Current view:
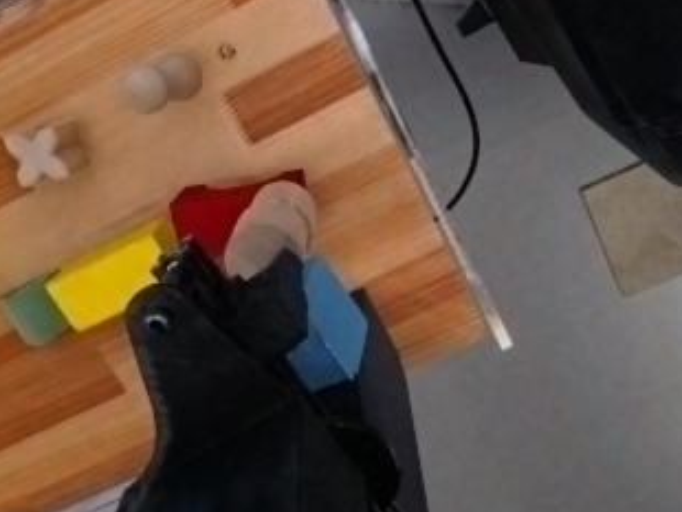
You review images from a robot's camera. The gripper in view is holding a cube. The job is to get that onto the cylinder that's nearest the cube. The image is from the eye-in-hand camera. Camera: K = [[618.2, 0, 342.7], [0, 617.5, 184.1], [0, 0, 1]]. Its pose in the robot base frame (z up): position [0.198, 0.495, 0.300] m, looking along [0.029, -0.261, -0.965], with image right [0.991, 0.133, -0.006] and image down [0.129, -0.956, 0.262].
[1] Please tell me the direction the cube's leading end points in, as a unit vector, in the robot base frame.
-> [0.14, 0.18, -0.97]
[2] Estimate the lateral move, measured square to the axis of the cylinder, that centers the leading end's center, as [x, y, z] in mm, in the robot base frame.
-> [-17.9, 2.7, 0.0]
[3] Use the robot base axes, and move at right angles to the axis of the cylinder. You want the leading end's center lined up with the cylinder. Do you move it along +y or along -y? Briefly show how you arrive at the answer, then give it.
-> Move right ≈ -18.1 mm, along [0.99, -0.11, 0.00]
Move to the far side ≈ -0.8 mm, along [-0.11, -0.99, 0.00]
y: -18.1 × -0.11 + -0.8 × -0.99 = 2.8 mm
Answer: +y
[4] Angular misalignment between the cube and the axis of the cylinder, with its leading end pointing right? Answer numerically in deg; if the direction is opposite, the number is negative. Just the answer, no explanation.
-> 7
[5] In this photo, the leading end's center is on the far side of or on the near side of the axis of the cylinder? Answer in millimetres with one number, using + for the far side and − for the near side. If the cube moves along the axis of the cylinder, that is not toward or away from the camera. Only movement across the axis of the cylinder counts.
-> 0.8
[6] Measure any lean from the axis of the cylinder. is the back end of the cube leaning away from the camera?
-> yes
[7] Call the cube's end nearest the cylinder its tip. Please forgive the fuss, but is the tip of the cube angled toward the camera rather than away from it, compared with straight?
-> Yes
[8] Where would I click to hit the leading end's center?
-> (307, 303)
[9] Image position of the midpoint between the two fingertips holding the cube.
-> (297, 320)
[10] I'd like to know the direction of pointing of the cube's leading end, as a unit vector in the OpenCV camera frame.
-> [0.16, -0.41, 0.90]
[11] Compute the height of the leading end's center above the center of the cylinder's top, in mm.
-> 24.2
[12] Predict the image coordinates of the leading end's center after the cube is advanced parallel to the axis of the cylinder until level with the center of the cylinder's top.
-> (311, 273)
